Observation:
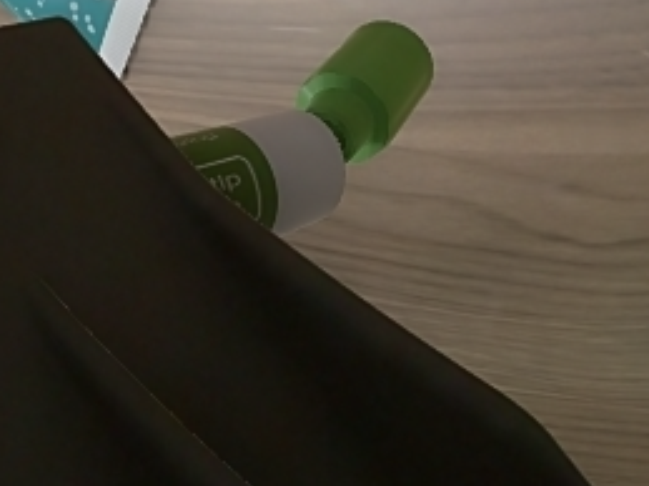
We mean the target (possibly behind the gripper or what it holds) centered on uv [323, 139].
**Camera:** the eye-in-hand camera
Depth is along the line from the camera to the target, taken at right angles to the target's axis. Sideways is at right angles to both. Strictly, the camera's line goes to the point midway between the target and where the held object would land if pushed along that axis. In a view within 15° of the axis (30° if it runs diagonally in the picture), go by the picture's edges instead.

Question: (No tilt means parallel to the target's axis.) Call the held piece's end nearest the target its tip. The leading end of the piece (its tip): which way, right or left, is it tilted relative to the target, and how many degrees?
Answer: Right, 20.4°
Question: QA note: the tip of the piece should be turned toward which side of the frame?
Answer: Left
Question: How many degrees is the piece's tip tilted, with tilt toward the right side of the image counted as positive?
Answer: 20.4°
